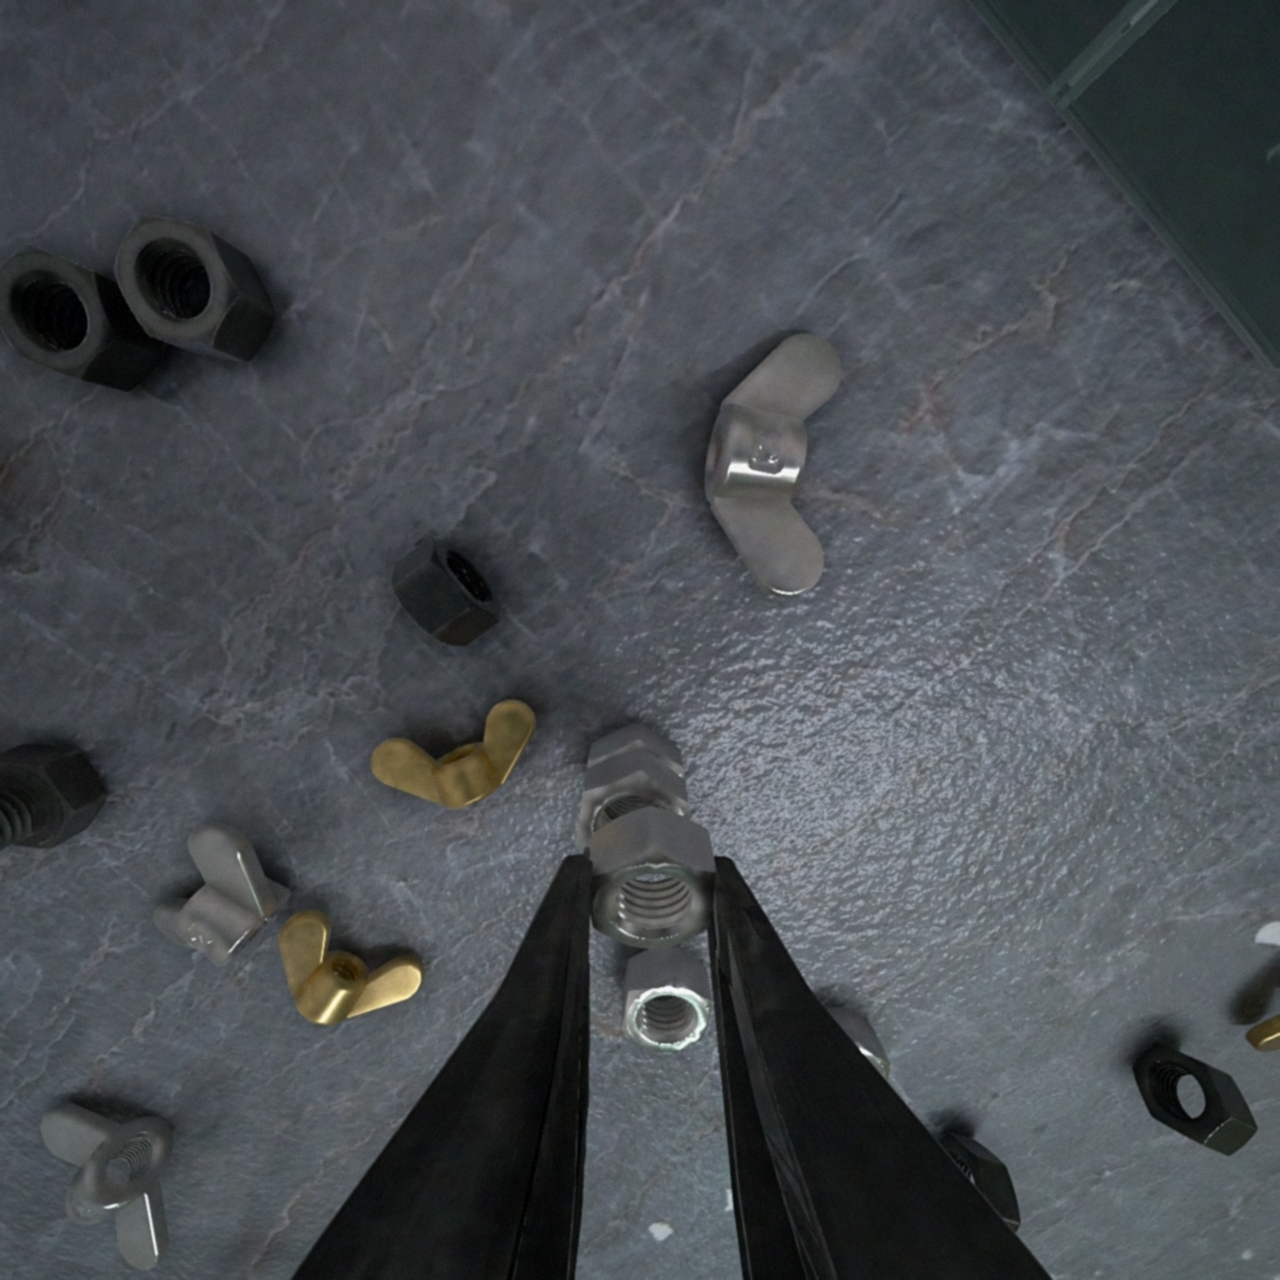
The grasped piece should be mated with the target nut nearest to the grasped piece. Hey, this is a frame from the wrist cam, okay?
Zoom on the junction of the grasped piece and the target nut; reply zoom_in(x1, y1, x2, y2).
zoom_in(480, 690, 770, 980)
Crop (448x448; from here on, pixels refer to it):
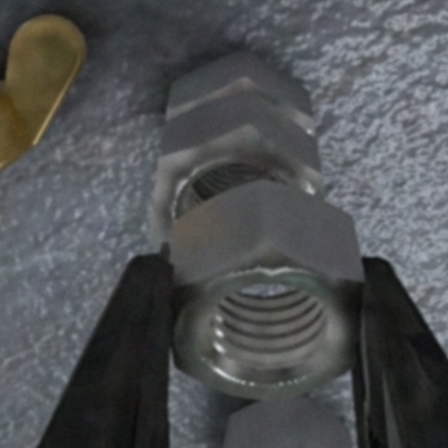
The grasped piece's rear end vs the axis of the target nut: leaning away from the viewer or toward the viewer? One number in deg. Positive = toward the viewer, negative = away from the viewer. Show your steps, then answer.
If it were straight, the grasped piece would be seen about 37° from end-on
It's seen about 47° from end-on
Its rear end leans 47 - 37 = 10° away from the viewer, so its leading end points toward the viewer
Answer: -10
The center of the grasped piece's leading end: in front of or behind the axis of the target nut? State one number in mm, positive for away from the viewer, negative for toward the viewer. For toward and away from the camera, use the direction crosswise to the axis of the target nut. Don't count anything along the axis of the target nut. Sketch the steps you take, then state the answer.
Leading end at [264, 249], target nut at [234, 214]
Gap along the axis ≈ 5.4 mm
Pushed straight on, it lands at [262, 225]
Its miss has a component of 11.5 px away from the viewer
Scale that way ≈ 6.26 px/mm
Offset = 11.5 / 6.26 = 1.8 mm
Answer: 1.8
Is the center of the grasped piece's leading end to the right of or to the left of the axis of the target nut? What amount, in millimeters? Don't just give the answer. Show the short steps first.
Leading end at [264, 249], target nut at [234, 214]
Gap along the axis ≈ 5.4 mm
Pushed straight on, it lands at [262, 225]
Its miss has a component of 27.9 px to the right
Scale that way ≈ 7.1 px/mm
Offset = 27.9 / 7.1 = 3.9 mm
Answer: right, 3.9 mm
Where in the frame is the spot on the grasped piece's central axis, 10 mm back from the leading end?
[266, 314]
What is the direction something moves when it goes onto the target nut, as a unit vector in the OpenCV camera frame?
[-0.01, -0.23, 0.97]
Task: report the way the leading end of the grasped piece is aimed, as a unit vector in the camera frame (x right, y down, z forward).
[-0.01, -0.41, 0.91]
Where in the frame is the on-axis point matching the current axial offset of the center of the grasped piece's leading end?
[234, 238]
